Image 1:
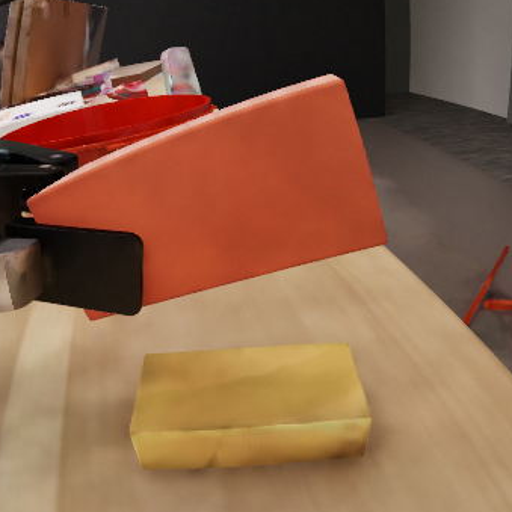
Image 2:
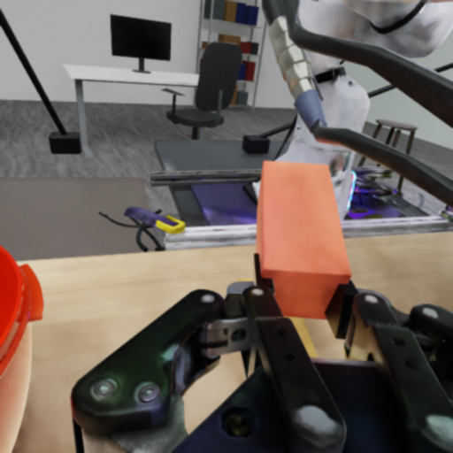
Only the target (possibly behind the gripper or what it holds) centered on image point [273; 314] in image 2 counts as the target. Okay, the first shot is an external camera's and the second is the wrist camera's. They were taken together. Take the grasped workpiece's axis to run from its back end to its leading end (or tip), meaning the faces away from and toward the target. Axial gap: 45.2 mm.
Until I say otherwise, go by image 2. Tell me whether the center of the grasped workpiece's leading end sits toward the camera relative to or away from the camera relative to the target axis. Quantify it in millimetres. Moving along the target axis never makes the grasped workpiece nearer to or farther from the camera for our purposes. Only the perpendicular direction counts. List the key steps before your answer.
Image 2: leading end at (288, 256), target at (273, 314)
Image 1: leading end at (235, 256), target at (247, 383)
Let g be the gap along the axis, d the offset away from image 2's camera, and s the offset to the right in image 2
s ≈ 0.2 mm
In image 2 it looks 33.1 mm out along the axis: 0.74 g + 0.67 d = 33.1
In image 1 it looks 33.4 mm out along the axis: 0.74 g - 0.26 d - 0.62 s = 33.4
Solving: g = 45.1 mm, d = -0.5 mm
=> toward, 0.5 mm
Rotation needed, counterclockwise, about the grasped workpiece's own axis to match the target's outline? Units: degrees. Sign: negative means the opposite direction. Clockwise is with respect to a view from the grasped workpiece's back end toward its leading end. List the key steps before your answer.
Across its leading end, its midline runs from (255, 253) to (321, 258)
Matched to the target, that would run from (255, 257) to (320, 255)
So it's rolled about 8° clockwise
=> 8
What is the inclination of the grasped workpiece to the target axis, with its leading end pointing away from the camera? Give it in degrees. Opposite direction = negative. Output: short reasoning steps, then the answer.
If it were straight, the grasped workpiece would be seen about 58° from end-on
It's seen about 41° from end-on
Its back end leans 58 - 41 = 17° toward the camera, so its leading end points away from the camera
=> 17
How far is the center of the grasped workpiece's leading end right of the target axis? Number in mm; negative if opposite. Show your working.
Leading end at (288, 256), target at (273, 314)
Gap along the axis ≈ 45.2 mm
Pushed straight on, it lands at (274, 315)
Its miss has a component of 0.3 px right
Scale that way ≈ 1.63 px/mm
Offset = 0.3 / 1.63 = 0.2 mm
=> 0.2
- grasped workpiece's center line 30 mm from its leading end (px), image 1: (192, 150)
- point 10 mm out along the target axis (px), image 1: (245, 359)
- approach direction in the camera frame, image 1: [0.09, 0.79, 0.60]
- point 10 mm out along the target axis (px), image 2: (276, 302)
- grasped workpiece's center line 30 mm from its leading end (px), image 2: (297, 217)
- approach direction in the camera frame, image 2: [-0.11, 0.86, 0.49]
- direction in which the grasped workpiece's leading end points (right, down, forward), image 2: [-0.02, 0.70, 0.72]
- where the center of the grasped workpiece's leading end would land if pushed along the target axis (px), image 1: (246, 383)
